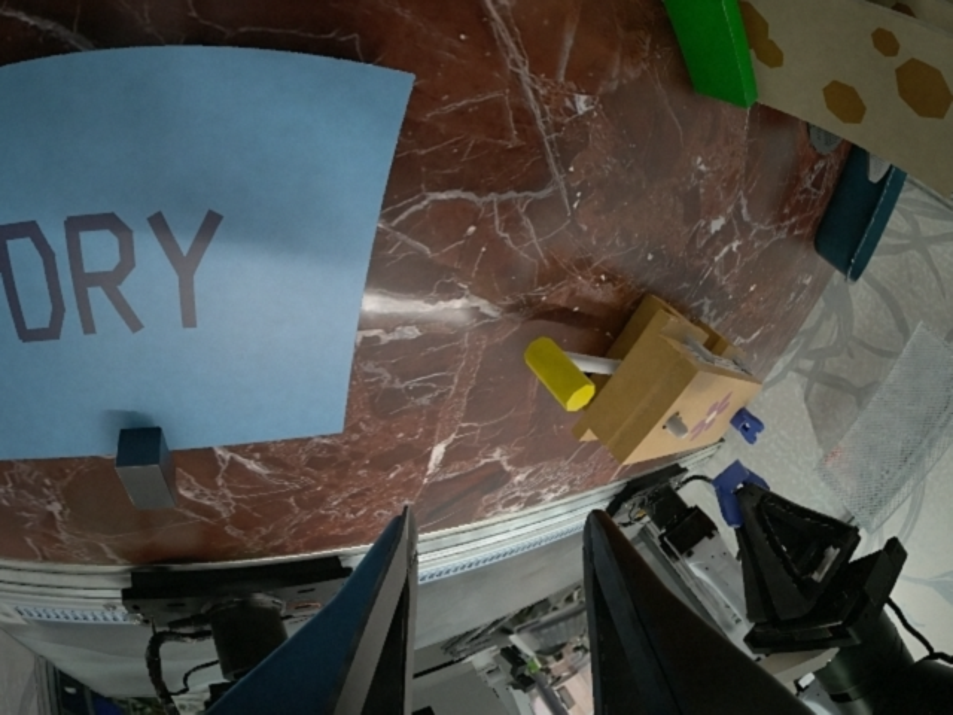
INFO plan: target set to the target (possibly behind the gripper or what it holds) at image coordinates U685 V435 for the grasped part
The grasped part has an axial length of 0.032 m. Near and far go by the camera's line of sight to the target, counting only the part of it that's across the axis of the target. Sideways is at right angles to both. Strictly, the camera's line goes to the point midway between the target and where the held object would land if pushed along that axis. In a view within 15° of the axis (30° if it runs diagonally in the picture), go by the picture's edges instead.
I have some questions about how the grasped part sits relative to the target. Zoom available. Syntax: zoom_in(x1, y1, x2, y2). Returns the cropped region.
zoom_in(640, 370, 790, 520)
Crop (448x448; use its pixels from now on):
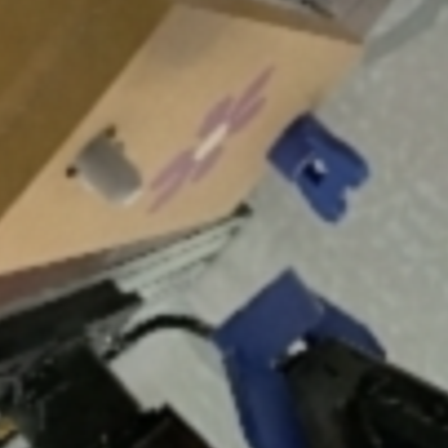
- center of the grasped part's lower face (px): x=248, y=300
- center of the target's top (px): x=133, y=197
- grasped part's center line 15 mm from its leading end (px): x=291, y=358
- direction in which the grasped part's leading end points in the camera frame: [-0.46, -0.71, 0.53]
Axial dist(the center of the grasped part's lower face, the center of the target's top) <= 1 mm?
no
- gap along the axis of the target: 32.1 mm
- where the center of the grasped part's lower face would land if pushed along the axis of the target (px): x=145, y=189
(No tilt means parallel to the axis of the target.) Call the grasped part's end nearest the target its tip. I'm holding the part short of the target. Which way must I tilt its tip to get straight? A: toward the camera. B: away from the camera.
B
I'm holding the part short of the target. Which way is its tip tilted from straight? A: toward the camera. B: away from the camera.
A
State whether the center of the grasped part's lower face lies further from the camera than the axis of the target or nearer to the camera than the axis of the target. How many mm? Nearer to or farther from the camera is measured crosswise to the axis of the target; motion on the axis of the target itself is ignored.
Unclear from this view: somewhere between 7.0 mm nearer and 10.0 mm further. I'd look again from closer, or from another side.
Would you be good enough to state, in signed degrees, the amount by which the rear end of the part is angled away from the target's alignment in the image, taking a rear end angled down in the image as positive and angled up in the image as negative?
+5.2°
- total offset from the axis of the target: 3.8 mm
